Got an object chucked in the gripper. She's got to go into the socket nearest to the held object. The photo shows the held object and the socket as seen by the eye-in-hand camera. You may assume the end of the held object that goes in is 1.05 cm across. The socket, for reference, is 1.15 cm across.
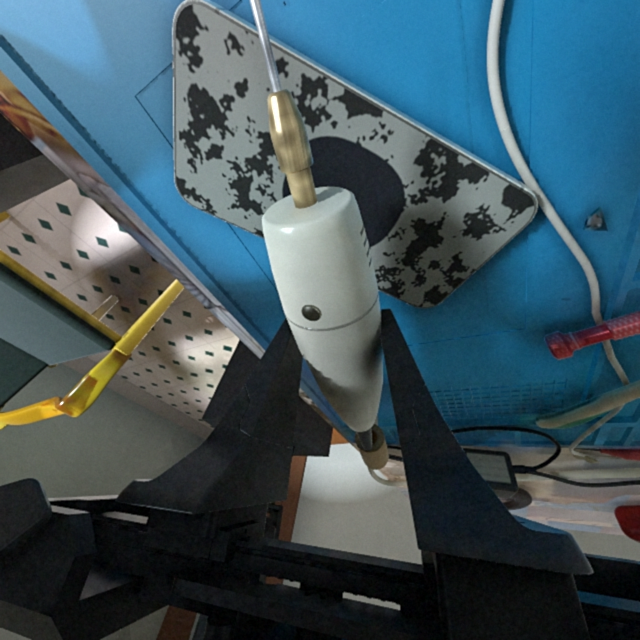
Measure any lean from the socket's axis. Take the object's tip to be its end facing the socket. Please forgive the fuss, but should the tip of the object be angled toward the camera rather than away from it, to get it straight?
No
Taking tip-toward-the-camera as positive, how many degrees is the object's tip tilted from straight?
2 degrees
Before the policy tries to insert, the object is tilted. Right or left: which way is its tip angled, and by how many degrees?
Left, 2 degrees
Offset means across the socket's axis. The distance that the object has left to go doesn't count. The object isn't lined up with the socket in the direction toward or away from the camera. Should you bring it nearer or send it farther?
Farther
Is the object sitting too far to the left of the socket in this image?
Yes
